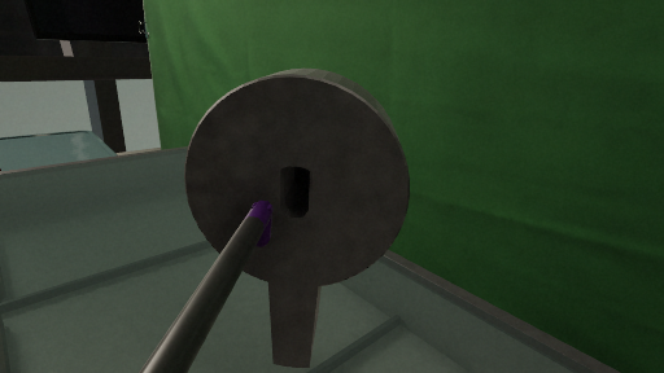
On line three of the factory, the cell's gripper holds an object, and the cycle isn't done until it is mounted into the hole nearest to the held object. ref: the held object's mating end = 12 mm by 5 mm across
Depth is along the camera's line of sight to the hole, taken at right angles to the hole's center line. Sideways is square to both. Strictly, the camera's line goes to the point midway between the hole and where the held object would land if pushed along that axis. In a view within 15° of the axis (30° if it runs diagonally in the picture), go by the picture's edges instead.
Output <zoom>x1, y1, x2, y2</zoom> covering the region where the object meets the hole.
<zoom>150, 120, 360, 330</zoom>
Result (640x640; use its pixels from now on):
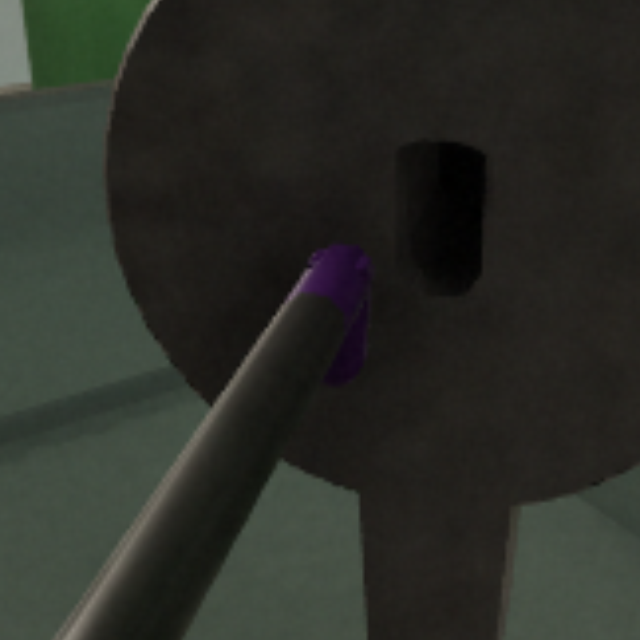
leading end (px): (345, 304)
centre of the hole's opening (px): (439, 220)
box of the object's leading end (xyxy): [315, 240, 375, 365]
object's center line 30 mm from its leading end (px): (226, 512)
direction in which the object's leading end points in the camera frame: [0.08, -0.35, 0.93]
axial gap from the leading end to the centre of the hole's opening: 6 mm
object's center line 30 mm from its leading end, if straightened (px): (227, 510)
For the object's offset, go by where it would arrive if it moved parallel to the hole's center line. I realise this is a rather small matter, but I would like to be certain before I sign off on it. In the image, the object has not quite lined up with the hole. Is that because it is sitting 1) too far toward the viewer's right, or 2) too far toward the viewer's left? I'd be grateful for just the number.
2
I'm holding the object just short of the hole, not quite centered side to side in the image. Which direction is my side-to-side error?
Leftward.
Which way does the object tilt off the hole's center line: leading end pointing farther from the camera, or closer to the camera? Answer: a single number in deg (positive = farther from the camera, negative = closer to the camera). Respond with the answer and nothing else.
0
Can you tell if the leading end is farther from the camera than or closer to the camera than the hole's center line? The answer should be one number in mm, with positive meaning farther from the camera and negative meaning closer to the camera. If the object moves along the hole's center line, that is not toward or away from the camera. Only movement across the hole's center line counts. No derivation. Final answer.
8
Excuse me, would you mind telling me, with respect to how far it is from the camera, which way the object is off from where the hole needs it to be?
Too far from the camera
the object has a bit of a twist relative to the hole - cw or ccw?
cw
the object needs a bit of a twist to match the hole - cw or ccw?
ccw
